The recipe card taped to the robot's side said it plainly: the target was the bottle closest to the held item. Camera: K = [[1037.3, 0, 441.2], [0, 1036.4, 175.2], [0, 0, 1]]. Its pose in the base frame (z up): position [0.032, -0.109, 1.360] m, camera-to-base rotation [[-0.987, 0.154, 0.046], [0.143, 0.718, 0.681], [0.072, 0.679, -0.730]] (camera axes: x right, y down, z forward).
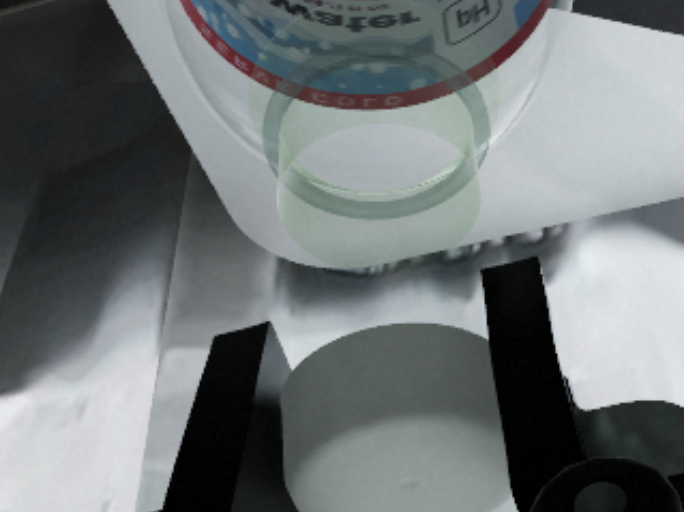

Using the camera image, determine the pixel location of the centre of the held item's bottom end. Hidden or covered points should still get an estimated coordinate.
[399, 398]
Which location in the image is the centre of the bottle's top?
[377, 141]
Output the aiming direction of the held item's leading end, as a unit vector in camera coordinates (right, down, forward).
[-0.13, -0.68, 0.73]
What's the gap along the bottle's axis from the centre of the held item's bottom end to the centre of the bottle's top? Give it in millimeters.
26.8 mm
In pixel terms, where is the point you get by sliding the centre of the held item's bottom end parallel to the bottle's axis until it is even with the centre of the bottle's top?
[391, 233]
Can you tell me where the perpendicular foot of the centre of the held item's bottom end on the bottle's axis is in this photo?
[384, 307]
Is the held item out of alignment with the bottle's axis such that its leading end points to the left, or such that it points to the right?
Left
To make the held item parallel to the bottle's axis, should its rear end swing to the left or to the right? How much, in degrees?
3° left
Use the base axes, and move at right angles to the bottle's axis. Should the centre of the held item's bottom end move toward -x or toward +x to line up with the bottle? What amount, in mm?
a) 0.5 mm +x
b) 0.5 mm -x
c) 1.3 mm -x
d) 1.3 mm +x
c
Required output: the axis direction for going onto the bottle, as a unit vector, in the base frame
[0.00, 0.00, -1.00]
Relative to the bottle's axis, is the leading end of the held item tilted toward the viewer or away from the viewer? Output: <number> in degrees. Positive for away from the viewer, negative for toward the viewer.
0
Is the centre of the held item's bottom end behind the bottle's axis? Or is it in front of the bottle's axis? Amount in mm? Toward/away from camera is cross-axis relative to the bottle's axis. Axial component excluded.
16.5 mm behind
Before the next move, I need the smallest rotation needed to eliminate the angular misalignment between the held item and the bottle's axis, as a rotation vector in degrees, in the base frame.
[0, 3, 0]
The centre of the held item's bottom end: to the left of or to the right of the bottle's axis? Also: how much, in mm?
1.2 mm right
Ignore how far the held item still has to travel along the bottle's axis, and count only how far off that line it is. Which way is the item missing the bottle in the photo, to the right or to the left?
It's missing it to the right.
